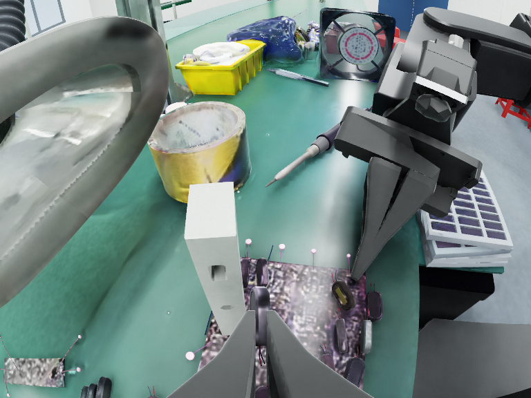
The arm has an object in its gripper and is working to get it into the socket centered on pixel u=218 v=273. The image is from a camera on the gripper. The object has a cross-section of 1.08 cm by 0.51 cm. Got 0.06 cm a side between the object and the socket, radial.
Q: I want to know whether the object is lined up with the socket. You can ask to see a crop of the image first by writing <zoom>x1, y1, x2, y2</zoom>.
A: <zoom>180, 230, 340, 390</zoom>
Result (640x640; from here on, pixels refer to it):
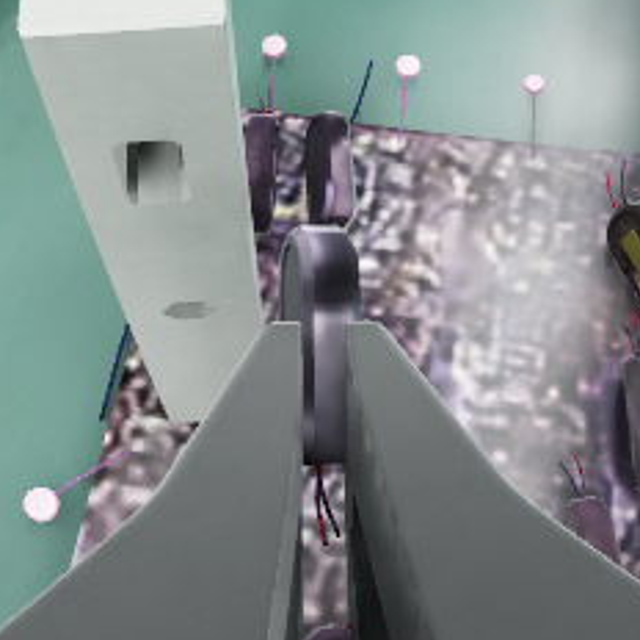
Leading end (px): [317, 226]
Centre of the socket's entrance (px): [152, 174]
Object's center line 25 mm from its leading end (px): [319, 500]
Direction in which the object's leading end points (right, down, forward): [-0.01, -0.93, 0.36]
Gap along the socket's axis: 6.8 mm
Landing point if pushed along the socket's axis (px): [309, 161]
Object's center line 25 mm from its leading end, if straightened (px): [352, 498]
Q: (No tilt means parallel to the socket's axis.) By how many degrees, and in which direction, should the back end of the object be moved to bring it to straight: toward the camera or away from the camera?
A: 23.8°, toward the camera
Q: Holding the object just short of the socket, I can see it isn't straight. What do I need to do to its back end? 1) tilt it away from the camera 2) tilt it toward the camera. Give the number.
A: 2
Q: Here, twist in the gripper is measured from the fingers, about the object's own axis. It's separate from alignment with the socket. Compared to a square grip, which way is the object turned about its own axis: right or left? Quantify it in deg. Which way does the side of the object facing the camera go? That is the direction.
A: Right, 13.6°
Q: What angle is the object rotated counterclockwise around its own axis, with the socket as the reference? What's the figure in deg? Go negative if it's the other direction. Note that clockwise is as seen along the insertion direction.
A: -13.0
